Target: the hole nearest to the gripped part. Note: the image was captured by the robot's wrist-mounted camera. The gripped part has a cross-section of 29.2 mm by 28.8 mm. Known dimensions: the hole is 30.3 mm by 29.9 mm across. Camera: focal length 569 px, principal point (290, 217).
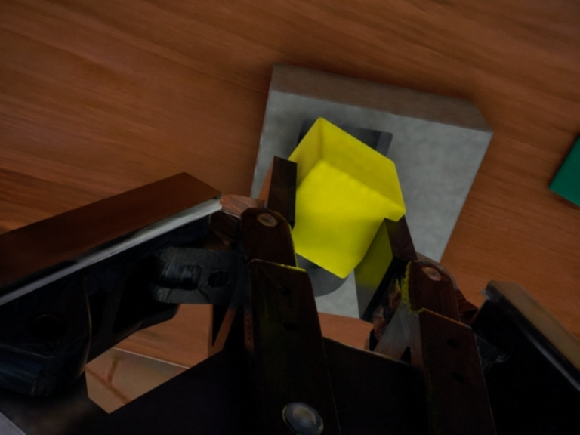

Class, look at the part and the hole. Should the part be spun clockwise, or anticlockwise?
anticlockwise

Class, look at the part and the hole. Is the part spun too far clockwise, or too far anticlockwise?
clockwise

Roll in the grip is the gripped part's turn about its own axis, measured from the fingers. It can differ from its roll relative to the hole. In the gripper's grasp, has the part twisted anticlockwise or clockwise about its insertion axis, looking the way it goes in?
Clockwise

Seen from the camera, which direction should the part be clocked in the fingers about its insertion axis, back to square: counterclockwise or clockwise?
counterclockwise

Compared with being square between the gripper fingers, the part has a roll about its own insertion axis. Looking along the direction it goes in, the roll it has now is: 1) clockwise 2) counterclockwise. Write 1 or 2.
1

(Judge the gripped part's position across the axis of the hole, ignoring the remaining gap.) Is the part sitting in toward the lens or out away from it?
in

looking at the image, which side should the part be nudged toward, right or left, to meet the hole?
right

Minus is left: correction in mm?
2.3 mm

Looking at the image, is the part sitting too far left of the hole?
Yes
